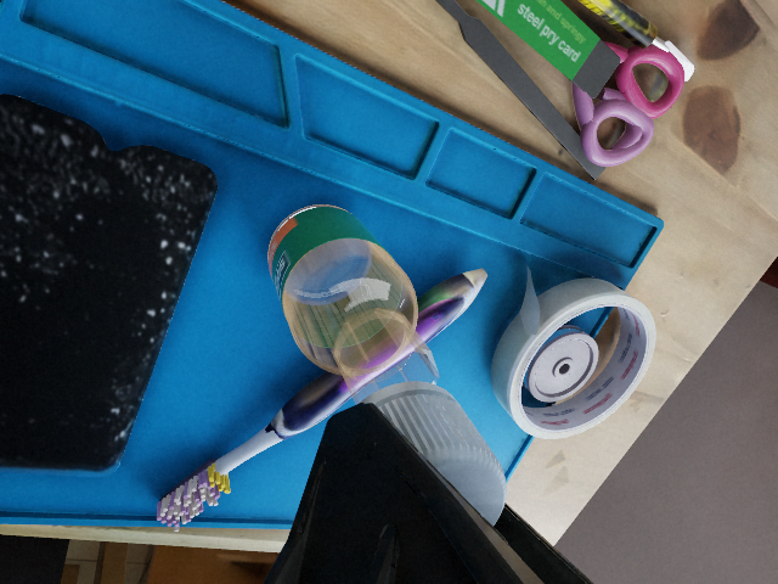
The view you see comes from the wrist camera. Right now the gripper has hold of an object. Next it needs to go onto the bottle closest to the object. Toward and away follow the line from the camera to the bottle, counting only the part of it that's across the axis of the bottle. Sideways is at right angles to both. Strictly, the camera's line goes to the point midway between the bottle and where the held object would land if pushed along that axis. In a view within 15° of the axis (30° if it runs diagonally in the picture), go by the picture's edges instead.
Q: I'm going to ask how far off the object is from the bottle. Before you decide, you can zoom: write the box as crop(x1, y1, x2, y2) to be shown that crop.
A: crop(270, 270, 550, 550)
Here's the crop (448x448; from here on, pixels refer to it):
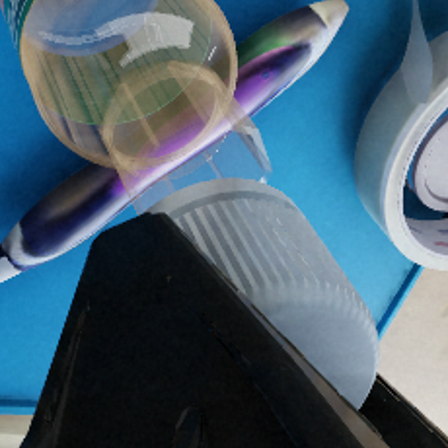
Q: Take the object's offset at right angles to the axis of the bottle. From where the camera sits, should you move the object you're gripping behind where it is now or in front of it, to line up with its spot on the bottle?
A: Behind
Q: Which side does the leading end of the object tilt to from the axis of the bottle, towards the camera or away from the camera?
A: Away
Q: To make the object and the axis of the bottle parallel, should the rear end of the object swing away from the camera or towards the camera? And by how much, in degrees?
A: Away, 3 degrees
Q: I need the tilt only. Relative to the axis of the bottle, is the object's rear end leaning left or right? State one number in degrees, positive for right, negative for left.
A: 0
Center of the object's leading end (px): (208, 269)
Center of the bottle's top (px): (202, 182)
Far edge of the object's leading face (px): (245, 334)
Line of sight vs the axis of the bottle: 43 degrees
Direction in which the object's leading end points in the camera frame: [-0.31, -0.41, 0.86]
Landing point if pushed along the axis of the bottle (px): (161, 179)
